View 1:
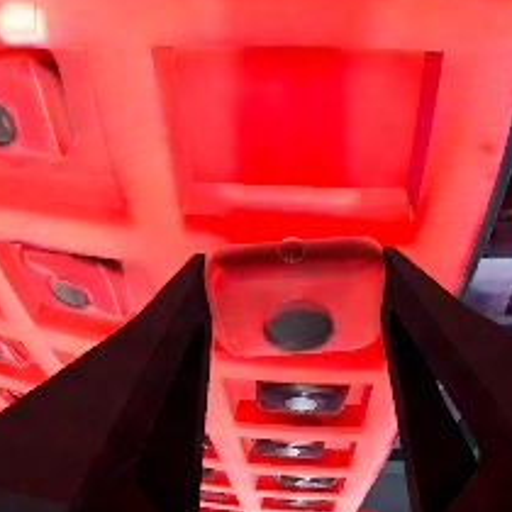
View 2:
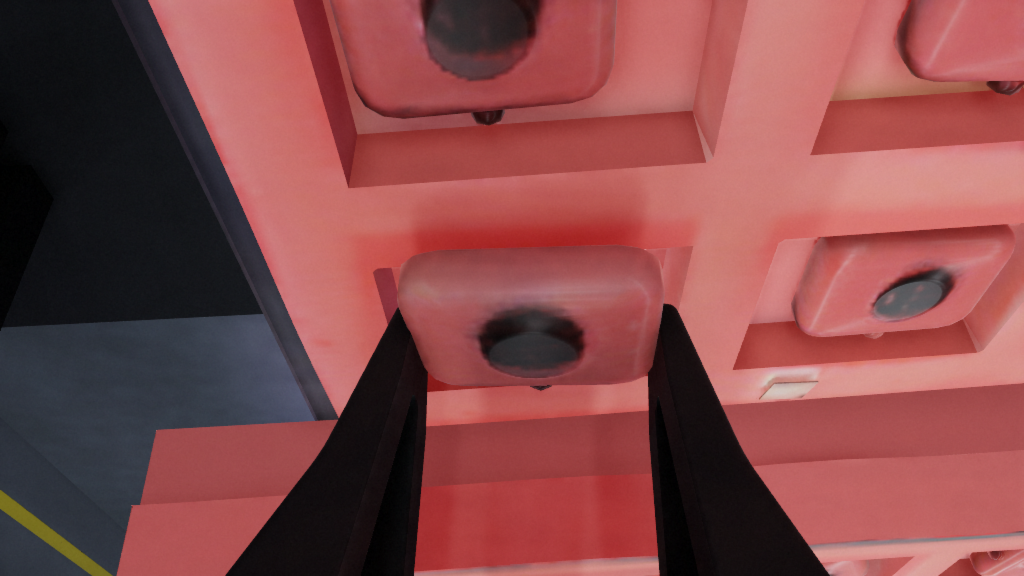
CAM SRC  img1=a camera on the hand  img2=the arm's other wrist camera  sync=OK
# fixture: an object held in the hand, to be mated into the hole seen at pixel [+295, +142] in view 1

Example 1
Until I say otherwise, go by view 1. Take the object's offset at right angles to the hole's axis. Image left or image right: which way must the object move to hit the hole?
Image left
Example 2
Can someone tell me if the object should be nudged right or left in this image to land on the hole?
It should be nudged left.
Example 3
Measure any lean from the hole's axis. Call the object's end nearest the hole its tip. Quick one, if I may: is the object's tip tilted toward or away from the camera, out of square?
Away
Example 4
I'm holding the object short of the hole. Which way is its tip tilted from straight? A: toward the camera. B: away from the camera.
B
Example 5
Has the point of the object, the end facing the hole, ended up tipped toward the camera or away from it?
Away from it
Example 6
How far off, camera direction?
32 mm too far from the camera.
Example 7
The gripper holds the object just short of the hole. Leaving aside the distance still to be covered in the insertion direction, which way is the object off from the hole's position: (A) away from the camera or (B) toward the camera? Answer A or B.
A
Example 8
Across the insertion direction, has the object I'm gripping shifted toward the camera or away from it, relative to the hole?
It has shifted away from the camera.
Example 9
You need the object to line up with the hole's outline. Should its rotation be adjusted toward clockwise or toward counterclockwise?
It should be adjusted toward clockwise.
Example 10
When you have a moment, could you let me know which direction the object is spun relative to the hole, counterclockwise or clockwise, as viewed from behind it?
Counterclockwise
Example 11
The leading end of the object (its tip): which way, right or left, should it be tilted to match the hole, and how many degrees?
Right, 5.1°
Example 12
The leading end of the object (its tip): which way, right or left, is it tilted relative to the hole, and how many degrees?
Left, 5.1°
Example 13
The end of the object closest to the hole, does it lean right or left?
It leans left.
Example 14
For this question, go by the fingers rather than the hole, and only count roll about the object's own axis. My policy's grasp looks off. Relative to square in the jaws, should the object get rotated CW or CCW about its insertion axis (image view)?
CW
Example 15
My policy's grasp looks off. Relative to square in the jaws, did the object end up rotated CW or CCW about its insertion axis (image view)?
CCW
